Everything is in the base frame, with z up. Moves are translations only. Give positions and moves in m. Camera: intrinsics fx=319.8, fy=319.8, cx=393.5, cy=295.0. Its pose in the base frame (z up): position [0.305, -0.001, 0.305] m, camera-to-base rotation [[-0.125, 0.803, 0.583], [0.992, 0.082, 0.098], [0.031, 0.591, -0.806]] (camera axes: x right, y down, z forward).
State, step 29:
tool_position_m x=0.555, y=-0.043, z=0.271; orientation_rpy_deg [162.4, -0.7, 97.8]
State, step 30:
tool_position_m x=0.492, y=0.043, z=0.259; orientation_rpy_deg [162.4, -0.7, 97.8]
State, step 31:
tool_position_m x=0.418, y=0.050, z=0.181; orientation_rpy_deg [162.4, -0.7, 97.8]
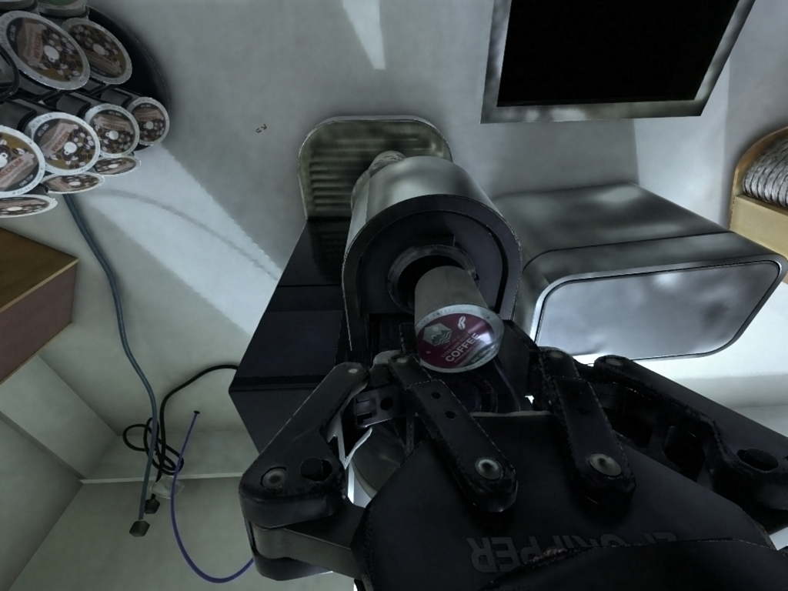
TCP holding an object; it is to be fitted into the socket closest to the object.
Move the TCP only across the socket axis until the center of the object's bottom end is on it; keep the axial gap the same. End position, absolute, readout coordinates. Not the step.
x=0.421, y=0.044, z=0.181
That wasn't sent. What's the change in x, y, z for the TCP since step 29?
x=-0.137, y=0.093, z=-0.090
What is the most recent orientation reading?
[162.4, -0.7, 97.8]
